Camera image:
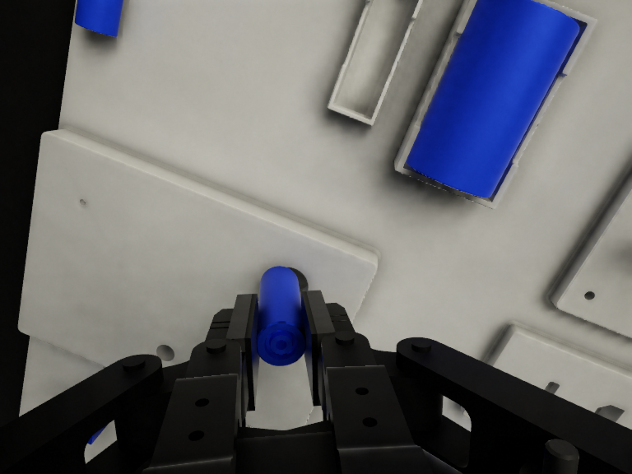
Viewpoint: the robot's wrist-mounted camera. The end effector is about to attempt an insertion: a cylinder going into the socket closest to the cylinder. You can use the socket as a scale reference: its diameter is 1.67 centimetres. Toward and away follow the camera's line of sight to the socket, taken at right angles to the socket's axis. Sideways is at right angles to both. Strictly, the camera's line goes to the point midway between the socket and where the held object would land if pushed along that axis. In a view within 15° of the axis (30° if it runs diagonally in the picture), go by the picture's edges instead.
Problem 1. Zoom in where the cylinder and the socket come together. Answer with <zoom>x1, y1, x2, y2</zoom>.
<zoom>200, 220, 370, 390</zoom>
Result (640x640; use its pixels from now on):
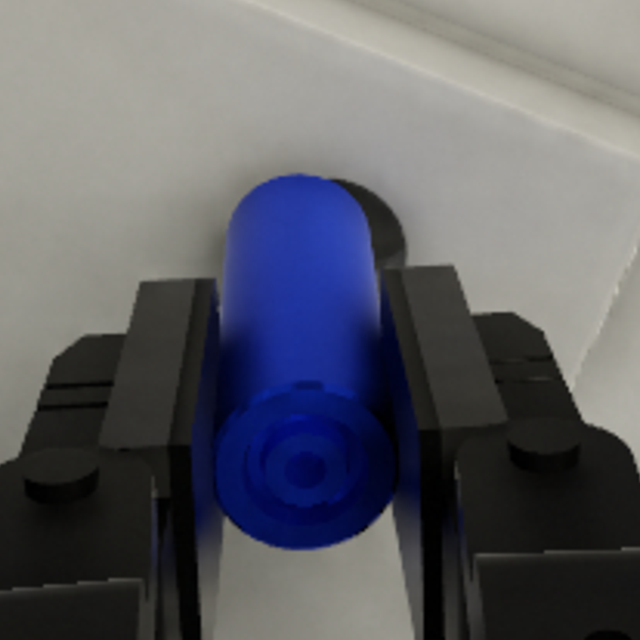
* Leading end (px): [298, 239]
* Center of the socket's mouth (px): [332, 247]
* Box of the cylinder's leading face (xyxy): [225, 172, 369, 305]
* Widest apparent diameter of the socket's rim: 148 px
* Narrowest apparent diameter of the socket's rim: 129 px
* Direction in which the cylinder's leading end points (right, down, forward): [-0.09, -0.29, 0.95]
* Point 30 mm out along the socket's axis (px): [268, 380]
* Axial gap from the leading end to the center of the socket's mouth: 3 mm
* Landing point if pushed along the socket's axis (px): [304, 228]
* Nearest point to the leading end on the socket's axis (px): [327, 259]
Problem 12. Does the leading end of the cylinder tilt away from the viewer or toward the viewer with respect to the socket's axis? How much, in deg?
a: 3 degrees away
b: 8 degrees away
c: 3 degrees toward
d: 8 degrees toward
b
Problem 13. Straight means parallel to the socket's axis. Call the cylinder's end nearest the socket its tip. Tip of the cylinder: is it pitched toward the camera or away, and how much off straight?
Away, 8°
